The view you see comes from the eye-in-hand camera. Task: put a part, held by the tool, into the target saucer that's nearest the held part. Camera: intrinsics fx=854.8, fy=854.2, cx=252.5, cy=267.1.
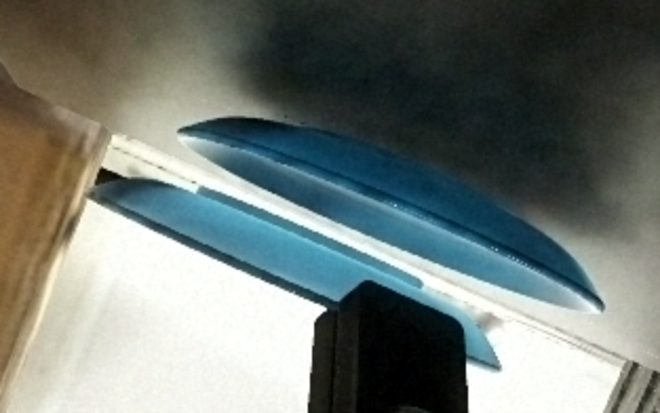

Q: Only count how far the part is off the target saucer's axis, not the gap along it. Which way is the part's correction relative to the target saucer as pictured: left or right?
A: Right
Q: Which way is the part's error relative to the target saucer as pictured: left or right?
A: Left
